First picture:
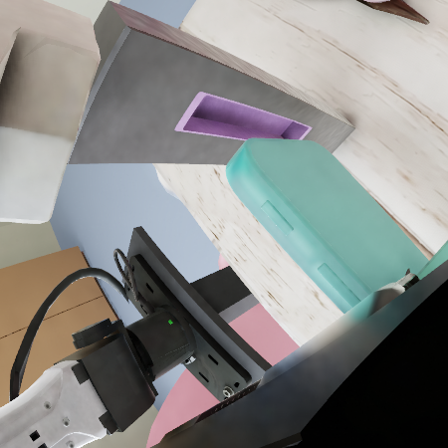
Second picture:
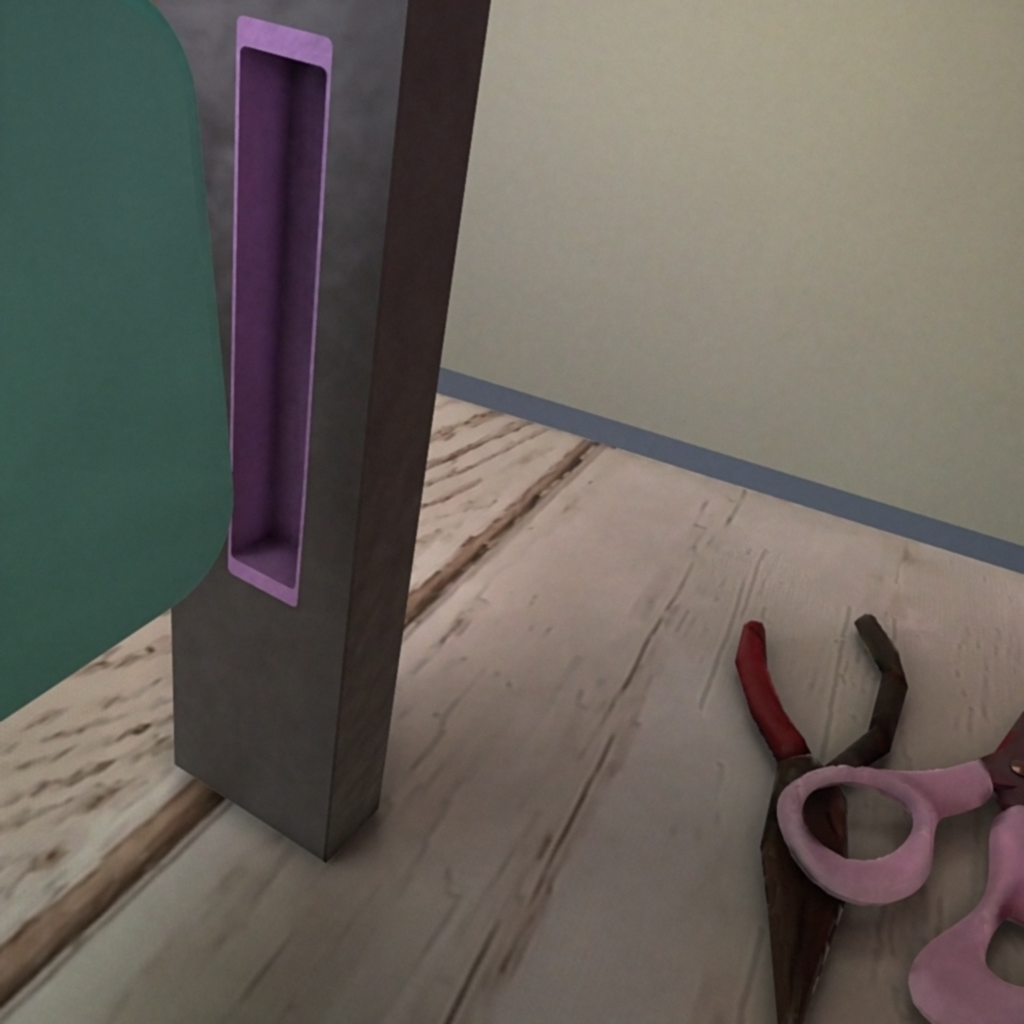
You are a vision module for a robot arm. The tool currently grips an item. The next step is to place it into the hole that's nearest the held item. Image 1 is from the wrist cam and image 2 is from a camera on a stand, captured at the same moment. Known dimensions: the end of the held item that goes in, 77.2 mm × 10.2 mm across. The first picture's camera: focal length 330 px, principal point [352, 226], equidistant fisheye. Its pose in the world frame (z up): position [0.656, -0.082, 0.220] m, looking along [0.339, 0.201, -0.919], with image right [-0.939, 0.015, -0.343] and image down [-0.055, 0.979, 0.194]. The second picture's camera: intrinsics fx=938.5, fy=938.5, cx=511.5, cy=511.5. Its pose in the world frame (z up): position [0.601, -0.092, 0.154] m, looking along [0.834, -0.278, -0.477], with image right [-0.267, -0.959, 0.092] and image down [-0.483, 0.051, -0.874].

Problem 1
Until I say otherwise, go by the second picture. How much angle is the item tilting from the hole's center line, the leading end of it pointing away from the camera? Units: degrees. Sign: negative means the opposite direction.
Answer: -5
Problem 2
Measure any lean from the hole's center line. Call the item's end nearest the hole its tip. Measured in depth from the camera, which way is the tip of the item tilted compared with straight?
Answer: Toward the camera
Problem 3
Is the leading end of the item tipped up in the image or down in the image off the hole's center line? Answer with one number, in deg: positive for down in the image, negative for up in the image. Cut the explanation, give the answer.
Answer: -5
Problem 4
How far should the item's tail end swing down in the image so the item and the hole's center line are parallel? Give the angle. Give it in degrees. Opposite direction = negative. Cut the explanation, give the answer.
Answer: -5
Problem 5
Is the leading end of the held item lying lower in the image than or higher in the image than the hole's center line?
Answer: higher
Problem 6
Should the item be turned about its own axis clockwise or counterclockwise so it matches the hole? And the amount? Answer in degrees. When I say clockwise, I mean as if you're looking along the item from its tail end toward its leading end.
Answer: 0 degrees
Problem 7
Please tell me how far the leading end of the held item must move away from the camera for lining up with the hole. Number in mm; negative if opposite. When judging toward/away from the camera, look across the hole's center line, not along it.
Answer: 10
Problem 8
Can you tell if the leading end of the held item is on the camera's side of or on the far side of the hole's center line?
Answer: camera's side
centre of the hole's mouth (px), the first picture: [259, 127]
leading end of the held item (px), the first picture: [279, 147]
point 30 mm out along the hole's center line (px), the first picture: [304, 175]
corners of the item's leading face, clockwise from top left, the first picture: [243, 136], [315, 139], [300, 155], [222, 162]
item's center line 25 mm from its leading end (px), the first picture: [324, 197]
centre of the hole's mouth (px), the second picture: [271, 353]
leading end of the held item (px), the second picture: [192, 310]
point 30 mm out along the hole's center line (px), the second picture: [106, 412]
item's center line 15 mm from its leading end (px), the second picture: [90, 350]
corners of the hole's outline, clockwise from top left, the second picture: [240, 44], [329, 68], [296, 591], [230, 557]
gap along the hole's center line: 20 mm
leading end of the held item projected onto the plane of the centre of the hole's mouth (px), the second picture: [296, 281]
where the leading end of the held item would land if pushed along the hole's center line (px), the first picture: [249, 115]
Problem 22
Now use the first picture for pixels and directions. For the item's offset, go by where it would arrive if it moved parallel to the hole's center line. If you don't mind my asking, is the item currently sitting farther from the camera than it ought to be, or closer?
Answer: closer
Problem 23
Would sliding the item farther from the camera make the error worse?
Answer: No
